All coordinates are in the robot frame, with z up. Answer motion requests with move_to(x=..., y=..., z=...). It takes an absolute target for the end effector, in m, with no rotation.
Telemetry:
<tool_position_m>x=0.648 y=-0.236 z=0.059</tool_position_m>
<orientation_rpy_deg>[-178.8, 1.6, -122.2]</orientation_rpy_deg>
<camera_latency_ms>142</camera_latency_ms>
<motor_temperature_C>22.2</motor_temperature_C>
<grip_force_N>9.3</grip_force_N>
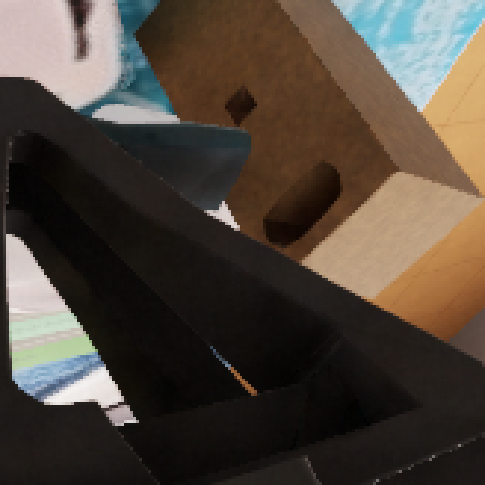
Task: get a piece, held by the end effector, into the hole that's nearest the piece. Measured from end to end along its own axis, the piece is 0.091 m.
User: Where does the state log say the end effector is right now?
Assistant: x=0.648 y=-0.236 z=0.059
